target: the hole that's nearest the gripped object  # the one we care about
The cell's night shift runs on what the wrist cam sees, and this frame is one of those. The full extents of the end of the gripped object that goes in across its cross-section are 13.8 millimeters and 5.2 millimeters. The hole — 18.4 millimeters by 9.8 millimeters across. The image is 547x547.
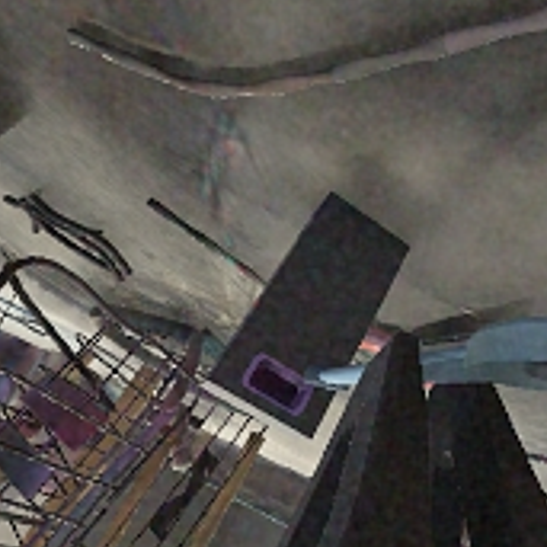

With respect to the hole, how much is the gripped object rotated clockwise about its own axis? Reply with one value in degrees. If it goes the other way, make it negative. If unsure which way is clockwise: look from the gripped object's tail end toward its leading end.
-16
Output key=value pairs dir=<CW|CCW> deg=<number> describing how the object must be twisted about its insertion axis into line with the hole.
dir=CW deg=16
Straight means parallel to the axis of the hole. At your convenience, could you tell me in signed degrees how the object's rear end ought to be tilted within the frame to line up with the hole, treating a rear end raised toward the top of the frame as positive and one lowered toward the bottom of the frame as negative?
+2°
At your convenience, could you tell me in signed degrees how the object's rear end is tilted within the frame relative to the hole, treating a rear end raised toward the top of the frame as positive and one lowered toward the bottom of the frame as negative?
-2°
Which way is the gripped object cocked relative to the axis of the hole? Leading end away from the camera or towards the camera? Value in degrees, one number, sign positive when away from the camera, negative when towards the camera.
+6
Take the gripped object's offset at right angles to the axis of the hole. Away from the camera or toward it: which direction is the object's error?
Away from the camera.
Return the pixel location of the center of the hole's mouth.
[278, 384]
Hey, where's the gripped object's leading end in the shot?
[322, 378]
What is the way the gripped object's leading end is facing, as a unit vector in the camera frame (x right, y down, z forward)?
[-0.34, 0.23, 0.91]
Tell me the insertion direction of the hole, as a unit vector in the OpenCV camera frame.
[-0.43, 0.28, 0.86]
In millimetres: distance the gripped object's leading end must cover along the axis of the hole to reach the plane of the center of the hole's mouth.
Can't tell exactly when looking along the axis: about 1 to 19 mm. A look from the side would settle it.
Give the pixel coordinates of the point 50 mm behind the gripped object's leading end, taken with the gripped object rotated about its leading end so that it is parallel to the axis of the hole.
[392, 359]
